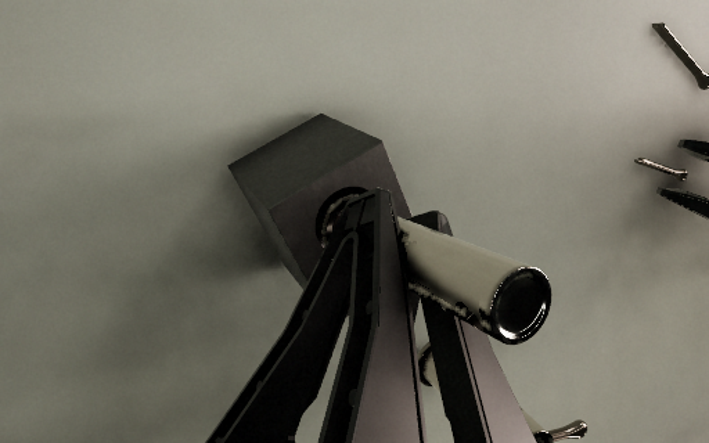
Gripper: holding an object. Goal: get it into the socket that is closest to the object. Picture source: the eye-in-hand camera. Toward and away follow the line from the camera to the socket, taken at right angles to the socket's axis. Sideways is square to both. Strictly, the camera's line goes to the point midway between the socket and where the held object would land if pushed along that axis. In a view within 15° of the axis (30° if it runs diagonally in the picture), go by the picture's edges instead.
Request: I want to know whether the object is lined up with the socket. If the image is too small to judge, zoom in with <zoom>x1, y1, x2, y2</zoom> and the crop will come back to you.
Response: <zoom>290, 70, 600, 380</zoom>
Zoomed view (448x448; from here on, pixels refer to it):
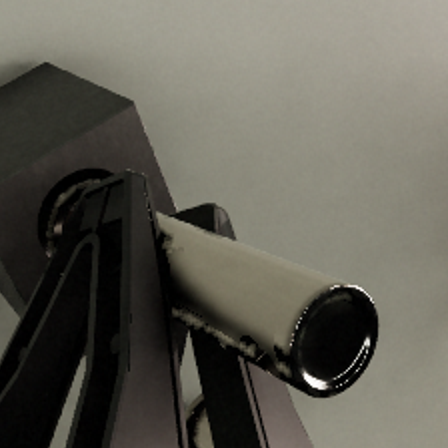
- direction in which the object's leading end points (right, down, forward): [-0.46, -0.20, 0.86]
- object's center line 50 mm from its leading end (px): (261, 307)
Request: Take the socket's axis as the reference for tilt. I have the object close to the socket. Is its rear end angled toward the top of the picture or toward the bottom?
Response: Top
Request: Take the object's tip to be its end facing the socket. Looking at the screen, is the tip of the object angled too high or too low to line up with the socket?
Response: Too low
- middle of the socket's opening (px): (86, 219)
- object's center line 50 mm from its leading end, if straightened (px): (243, 354)
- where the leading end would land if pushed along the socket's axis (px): (71, 212)
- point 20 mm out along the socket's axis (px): (133, 257)
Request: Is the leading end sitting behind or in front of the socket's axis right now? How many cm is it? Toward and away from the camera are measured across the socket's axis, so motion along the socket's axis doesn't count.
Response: in front, 0.4 cm
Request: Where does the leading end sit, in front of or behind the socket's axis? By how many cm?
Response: in front, 0.4 cm
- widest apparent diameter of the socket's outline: 106 px
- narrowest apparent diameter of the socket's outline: 90 px
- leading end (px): (88, 226)
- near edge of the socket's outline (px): (50, 189)
